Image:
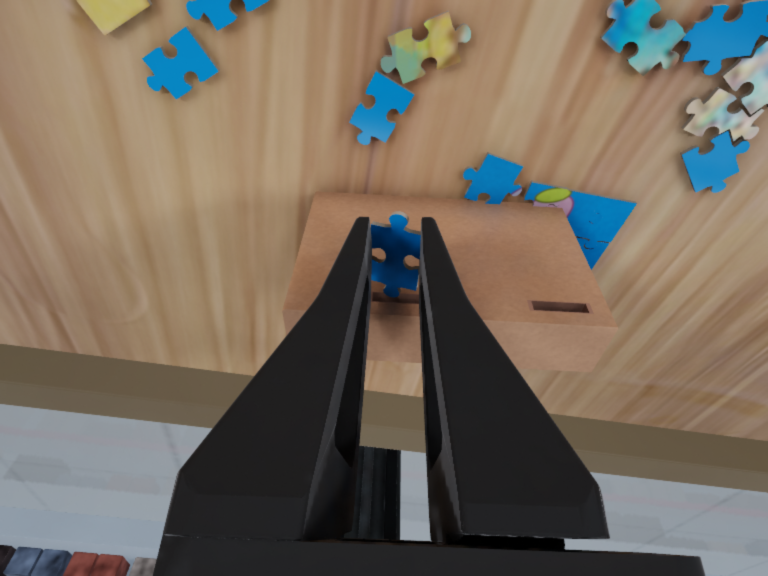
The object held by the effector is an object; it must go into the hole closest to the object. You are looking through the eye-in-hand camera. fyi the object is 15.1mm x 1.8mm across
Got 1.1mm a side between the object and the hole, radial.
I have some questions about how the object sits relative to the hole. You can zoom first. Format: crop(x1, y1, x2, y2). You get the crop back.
crop(290, 180, 450, 340)
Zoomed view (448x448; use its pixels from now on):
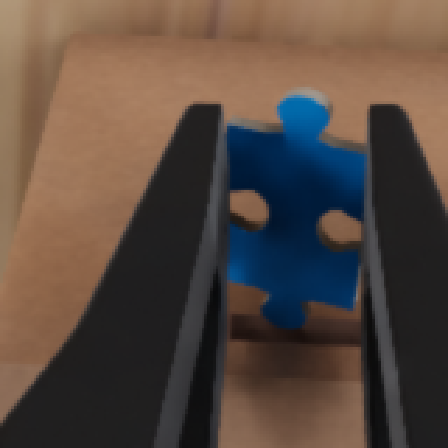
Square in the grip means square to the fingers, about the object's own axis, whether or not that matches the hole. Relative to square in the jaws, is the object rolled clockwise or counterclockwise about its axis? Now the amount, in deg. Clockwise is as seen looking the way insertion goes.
clockwise, 14.0°
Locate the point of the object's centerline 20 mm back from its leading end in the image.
(298, 177)
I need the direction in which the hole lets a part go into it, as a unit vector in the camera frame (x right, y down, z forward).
[-0.04, 0.72, 0.69]
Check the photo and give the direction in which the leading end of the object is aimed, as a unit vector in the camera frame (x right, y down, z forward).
[-0.06, 0.74, 0.67]
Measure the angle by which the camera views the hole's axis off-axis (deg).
45.3°
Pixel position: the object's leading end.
(284, 322)
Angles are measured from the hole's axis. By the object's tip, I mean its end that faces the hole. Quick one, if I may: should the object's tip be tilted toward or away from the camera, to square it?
Away
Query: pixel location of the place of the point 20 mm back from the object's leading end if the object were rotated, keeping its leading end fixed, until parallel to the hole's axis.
(295, 180)
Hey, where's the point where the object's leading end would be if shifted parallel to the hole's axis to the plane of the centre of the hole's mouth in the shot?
(283, 329)
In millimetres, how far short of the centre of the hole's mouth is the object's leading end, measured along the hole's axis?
1 mm
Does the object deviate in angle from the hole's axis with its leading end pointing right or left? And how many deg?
left, 1.0°
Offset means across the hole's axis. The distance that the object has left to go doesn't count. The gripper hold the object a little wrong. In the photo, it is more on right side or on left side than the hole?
Left side
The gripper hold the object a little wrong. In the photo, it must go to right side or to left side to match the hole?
Right side
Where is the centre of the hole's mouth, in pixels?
(307, 330)
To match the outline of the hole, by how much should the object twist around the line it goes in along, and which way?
Anticlockwise, 14.5°.
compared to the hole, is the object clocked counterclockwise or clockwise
clockwise
